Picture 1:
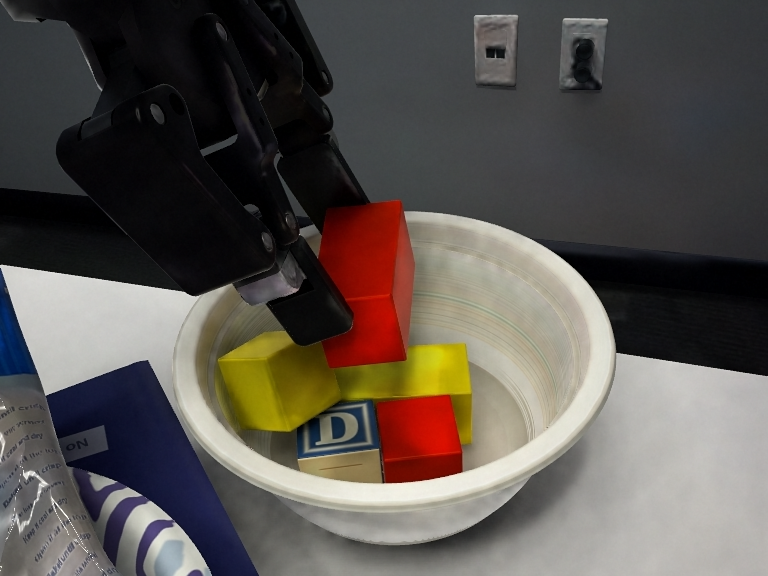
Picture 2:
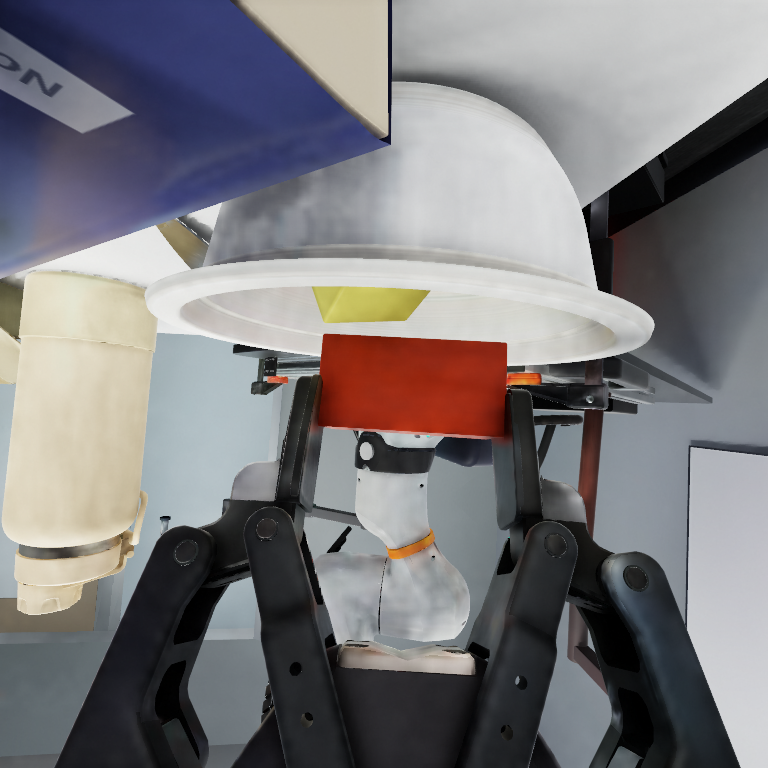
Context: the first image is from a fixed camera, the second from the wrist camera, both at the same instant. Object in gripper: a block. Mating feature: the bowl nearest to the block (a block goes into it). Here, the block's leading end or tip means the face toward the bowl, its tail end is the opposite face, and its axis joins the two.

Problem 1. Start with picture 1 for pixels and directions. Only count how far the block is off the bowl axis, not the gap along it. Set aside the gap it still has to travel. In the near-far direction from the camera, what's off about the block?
It's too far from the camera.
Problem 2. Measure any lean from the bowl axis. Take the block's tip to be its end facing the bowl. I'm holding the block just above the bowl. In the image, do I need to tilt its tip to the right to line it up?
No
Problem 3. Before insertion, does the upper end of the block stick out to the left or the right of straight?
left
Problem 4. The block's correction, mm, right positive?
5.5 mm
